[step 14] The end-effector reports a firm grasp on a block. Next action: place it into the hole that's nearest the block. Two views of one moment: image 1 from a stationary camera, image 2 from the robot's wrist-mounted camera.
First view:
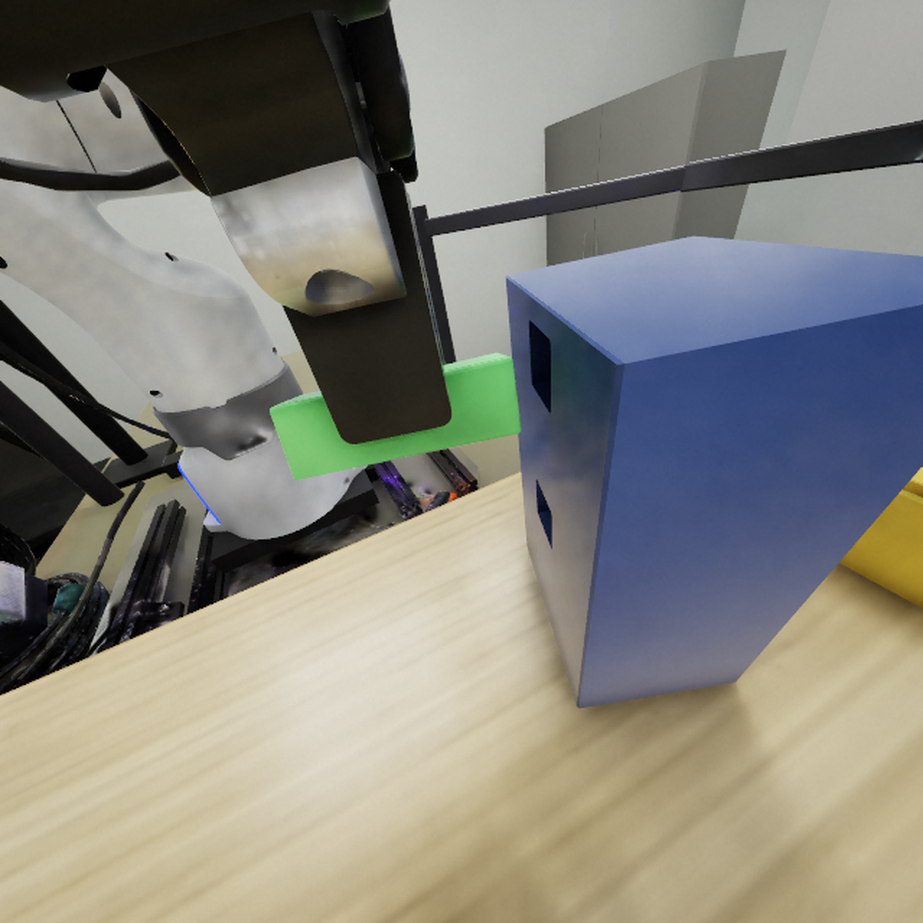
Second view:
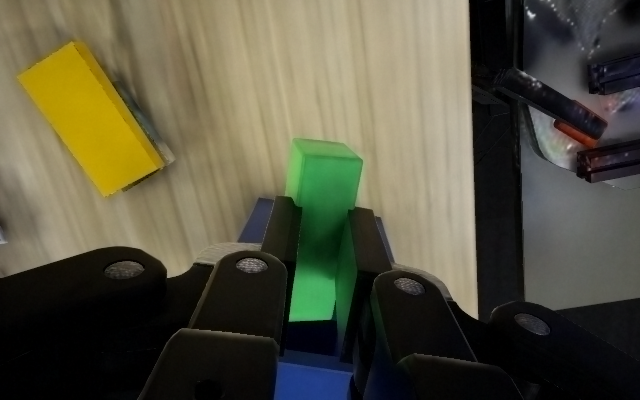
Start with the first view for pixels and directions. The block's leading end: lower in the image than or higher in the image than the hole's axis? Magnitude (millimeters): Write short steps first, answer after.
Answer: Leading end at (511, 390), hole at (539, 365)
Gap along the axis ≈ 8.0 mm
Pushed straight in, it lands at (547, 383)
Its miss has a component of 18.6 px toward the bottom of the picture
Scale that way ≈ 4.59 px/mm
Offset = 18.6 / 4.59 = 4.1 mm
Final answer: lower, 4.1 mm
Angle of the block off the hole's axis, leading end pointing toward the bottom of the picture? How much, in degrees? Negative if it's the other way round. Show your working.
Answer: Leading end at (511, 390)
30 mm back along its center line: (377, 417)
If it were straight, that would be at (377, 416)
The difference has a component of 0.7 px toward the bottom of the picture
At about 4.6 px/mm, that's 0.7 / 4.6 = 0.2 mm
Its back end leans asin(0.2 / 30) = 0° that way
Final answer: 0
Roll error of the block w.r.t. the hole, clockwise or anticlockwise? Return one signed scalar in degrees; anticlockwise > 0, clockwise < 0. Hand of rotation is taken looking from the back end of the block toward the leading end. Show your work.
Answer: Across its leading end, its midline runs from (506, 353) to (515, 424)
Matched to the hole, that would run from (508, 355) to (513, 420)
So it's rolled about 16° anticlockwise
Final answer: 16
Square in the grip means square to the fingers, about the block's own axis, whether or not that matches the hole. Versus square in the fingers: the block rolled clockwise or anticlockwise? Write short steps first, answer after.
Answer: Across its leading end, its midline runs from (506, 353) to (515, 424)
Square in the fingers, that would run from (507, 355) to (514, 421)
So it's rolled about 14° anticlockwise
Final answer: anticlockwise
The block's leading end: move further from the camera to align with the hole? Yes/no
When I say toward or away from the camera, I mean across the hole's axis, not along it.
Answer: yes
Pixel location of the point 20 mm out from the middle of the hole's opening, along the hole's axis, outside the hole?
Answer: (453, 382)
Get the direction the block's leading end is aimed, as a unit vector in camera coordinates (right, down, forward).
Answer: [0.98, -0.19, -0.03]
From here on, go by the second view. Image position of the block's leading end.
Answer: (300, 306)
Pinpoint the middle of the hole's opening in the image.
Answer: (314, 334)
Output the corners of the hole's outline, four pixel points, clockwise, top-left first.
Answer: (289, 313), (341, 321), (342, 357), (284, 349)
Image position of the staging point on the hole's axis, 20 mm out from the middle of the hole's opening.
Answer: (325, 277)
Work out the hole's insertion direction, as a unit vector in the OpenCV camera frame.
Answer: [-0.16, 0.93, 0.34]
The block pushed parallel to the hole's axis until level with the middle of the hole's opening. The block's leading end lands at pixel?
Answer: (296, 327)
